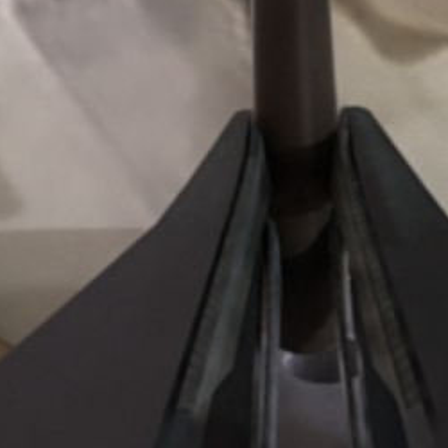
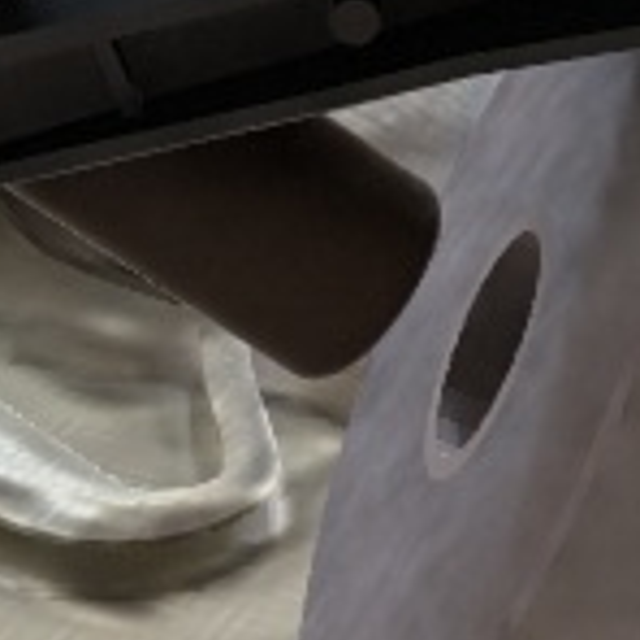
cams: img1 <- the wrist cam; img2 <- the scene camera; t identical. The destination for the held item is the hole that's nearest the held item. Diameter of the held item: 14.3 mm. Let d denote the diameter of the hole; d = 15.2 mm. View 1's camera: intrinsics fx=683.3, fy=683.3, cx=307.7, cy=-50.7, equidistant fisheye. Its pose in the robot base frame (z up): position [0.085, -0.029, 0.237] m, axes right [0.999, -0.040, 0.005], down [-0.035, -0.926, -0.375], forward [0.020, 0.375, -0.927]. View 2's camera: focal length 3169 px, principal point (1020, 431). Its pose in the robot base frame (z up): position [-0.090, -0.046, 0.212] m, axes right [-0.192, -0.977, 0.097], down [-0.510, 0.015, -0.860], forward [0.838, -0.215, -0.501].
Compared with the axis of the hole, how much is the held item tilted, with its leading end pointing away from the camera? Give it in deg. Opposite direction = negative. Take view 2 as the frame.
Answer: 6

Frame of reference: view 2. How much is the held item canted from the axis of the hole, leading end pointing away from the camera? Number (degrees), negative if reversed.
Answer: 6

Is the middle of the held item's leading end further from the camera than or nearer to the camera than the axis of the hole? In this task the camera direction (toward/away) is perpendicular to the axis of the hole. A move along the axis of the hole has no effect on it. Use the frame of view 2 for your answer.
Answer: nearer

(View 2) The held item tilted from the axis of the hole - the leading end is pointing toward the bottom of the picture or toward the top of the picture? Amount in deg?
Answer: down, 11°

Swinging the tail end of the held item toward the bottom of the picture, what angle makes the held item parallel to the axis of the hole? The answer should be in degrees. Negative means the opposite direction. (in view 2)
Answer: 11
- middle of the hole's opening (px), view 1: (326, 358)
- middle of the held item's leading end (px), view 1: (306, 329)
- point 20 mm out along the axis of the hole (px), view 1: (324, 265)
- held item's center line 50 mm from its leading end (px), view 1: (293, 68)
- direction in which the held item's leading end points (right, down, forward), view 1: [0.03, 0.96, 0.26]
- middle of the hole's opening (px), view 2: (487, 343)
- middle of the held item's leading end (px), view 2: (382, 291)
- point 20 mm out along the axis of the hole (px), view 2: (187, 224)
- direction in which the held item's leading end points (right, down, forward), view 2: [0.72, 0.51, 0.48]
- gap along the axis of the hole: 8.3 mm
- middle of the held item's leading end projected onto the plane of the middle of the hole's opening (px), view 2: (505, 340)
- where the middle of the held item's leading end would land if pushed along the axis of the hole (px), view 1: (307, 366)

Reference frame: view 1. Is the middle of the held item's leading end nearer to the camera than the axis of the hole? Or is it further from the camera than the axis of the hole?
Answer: nearer

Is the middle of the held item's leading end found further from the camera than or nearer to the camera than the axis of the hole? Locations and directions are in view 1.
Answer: nearer
